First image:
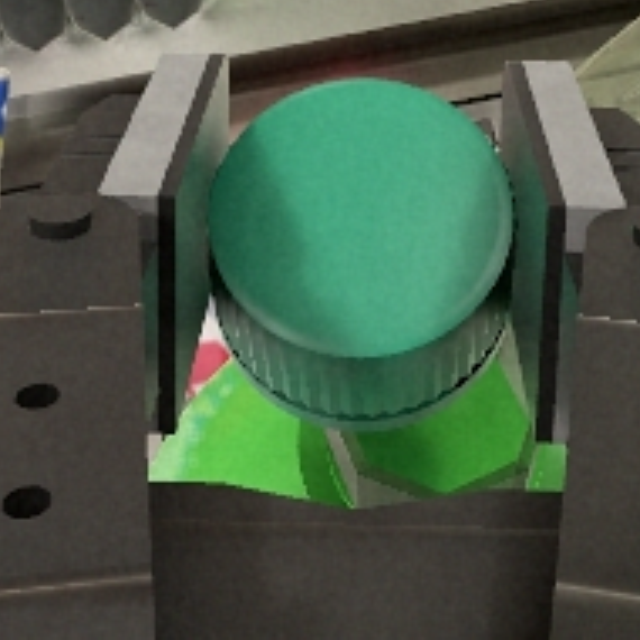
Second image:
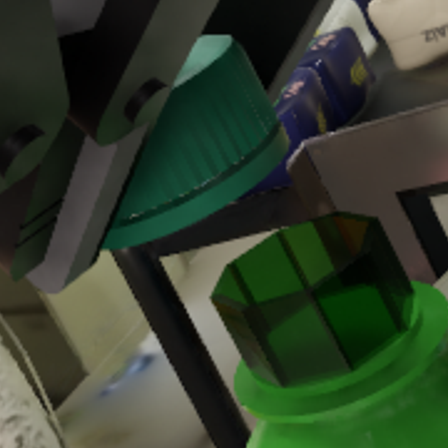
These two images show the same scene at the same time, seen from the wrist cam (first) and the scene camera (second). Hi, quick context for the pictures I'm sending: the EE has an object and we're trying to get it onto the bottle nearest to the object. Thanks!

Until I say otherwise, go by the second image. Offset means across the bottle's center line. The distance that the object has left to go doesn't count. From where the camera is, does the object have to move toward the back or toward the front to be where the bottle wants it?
back
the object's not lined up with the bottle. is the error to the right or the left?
to the left
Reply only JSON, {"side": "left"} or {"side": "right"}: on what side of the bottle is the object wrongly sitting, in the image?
{"side": "left"}
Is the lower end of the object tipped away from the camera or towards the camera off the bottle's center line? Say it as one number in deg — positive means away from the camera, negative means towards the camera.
+1
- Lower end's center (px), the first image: (363, 280)
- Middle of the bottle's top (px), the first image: (439, 385)
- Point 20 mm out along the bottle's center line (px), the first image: (445, 303)
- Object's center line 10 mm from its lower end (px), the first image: (361, 235)
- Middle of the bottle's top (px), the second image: (292, 258)
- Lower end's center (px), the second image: (183, 187)
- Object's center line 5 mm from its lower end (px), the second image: (166, 156)
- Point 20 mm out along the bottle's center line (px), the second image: (229, 137)
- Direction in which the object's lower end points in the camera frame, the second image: [0.47, 0.85, 0.21]
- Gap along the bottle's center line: 17.3 mm
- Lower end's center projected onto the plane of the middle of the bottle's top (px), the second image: (239, 292)
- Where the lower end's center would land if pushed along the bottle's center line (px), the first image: (364, 352)
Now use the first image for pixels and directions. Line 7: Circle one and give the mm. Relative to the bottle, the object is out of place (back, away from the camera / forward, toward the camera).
Back, away from the camera, 3.5 mm
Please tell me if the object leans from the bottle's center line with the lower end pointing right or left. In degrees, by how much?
0°
